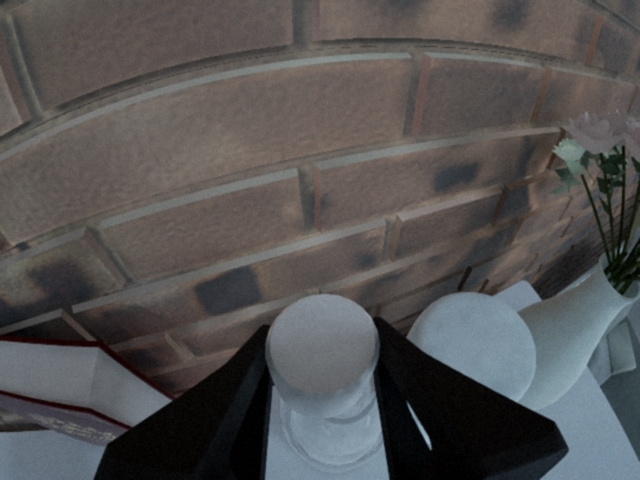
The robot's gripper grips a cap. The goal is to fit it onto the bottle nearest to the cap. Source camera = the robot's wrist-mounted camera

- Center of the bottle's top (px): (346, 375)
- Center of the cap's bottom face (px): (321, 371)
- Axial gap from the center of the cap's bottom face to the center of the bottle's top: 29.1 mm
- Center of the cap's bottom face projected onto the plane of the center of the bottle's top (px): (322, 390)

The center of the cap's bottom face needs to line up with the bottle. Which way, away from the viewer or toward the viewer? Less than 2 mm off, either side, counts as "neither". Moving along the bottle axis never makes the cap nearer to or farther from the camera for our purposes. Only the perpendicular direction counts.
Away

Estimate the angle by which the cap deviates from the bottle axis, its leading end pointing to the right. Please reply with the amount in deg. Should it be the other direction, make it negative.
-1
